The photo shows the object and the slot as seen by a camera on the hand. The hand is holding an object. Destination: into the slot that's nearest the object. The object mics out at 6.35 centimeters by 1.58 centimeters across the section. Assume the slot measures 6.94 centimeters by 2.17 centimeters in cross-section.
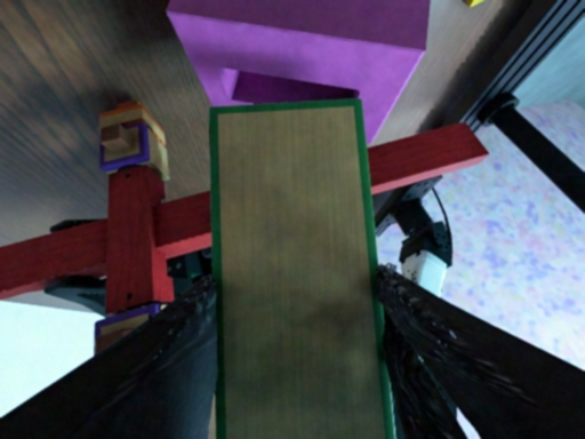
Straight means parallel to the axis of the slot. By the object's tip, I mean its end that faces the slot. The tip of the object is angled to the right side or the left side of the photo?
It is angled to the left side.

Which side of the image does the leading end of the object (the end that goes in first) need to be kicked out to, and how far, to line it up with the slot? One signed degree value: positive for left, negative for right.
-16°

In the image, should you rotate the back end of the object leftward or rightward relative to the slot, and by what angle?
Leftward, 16°

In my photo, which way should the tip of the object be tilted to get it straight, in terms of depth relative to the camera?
Away from the camera

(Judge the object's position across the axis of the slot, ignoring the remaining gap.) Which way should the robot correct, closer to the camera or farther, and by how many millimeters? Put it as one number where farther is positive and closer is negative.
+13.8 mm
